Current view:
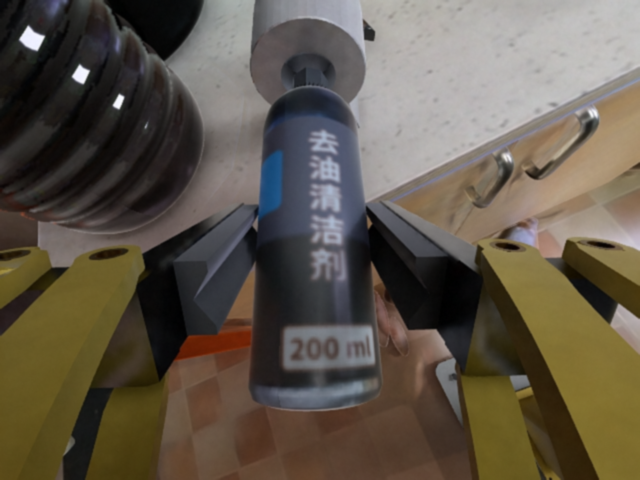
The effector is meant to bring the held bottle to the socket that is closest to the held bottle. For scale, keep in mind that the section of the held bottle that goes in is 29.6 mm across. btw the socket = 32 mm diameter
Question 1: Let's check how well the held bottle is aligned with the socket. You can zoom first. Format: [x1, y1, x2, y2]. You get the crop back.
[150, 0, 430, 280]
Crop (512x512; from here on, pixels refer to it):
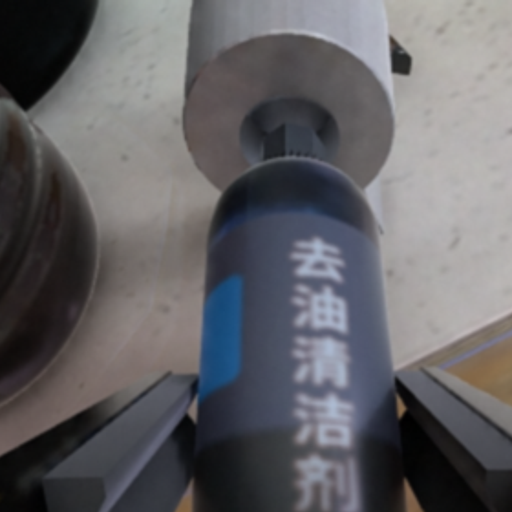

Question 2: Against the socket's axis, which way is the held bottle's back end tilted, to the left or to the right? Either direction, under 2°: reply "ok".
ok

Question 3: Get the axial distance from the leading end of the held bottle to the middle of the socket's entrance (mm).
5 mm

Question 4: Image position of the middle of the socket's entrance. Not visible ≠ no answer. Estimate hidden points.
(289, 142)

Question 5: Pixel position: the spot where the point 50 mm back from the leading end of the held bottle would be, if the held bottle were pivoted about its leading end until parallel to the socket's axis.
(293, 293)

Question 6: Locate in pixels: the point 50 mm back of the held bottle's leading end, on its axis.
(295, 285)

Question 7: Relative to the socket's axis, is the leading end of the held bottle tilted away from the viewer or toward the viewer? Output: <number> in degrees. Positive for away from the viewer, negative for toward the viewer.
4

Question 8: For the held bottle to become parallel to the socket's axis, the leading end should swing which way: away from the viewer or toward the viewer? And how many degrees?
toward, 4°

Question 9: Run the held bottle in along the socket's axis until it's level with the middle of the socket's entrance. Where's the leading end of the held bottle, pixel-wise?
(292, 141)

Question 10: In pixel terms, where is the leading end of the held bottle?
(292, 153)

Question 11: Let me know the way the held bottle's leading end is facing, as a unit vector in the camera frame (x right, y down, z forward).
[-0.03, -0.94, 0.35]

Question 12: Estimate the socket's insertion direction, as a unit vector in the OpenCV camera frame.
[-0.02, -0.96, 0.28]
